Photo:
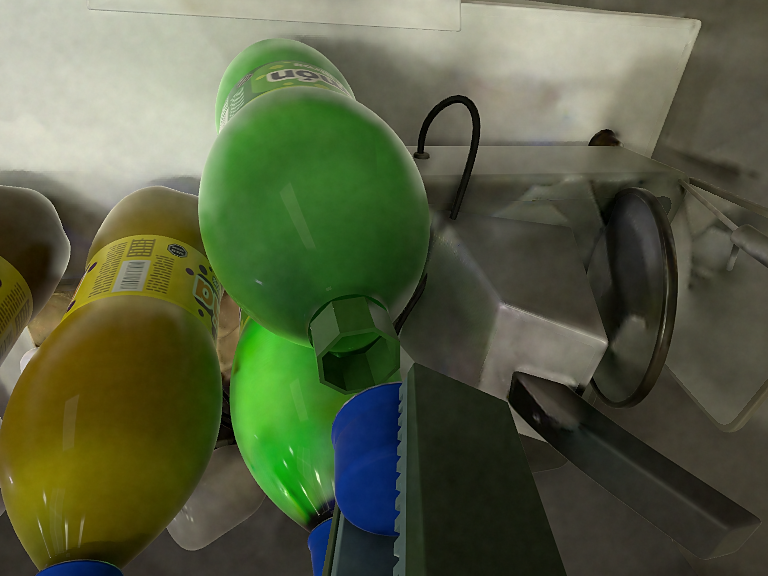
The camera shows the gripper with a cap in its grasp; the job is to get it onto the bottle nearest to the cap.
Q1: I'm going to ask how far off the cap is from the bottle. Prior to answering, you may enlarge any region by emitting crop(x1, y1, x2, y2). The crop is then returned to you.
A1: crop(270, 240, 520, 490)
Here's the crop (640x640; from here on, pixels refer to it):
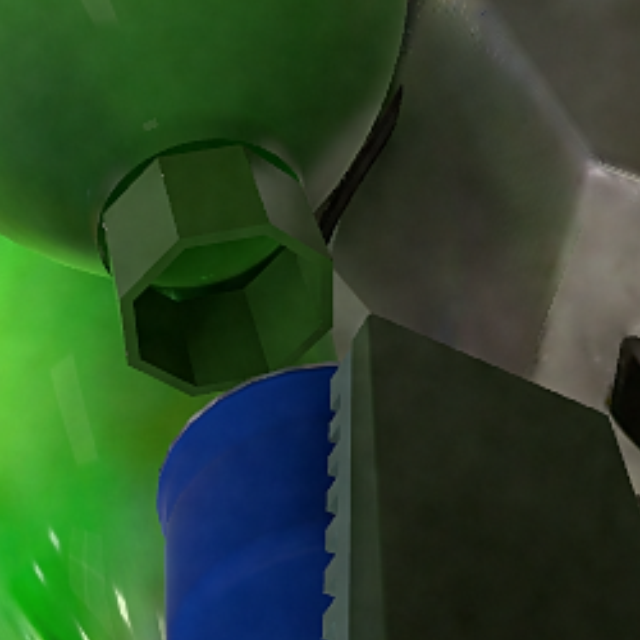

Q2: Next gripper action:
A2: Swing the cap's rear end 8 degrees right and 6 degrees away from the camera, pivoting on its leading end. Shift the cap 3.7 mm left and 2.3 mm towards the camera. Then slide it straight on.
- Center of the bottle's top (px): (229, 314)
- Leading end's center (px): (323, 489)
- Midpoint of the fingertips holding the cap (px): (379, 534)
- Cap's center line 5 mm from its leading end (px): (329, 530)
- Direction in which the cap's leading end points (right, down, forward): [-0.08, -0.50, 0.86]
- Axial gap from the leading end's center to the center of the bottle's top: 24.3 mm
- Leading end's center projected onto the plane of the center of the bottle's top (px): (266, 317)
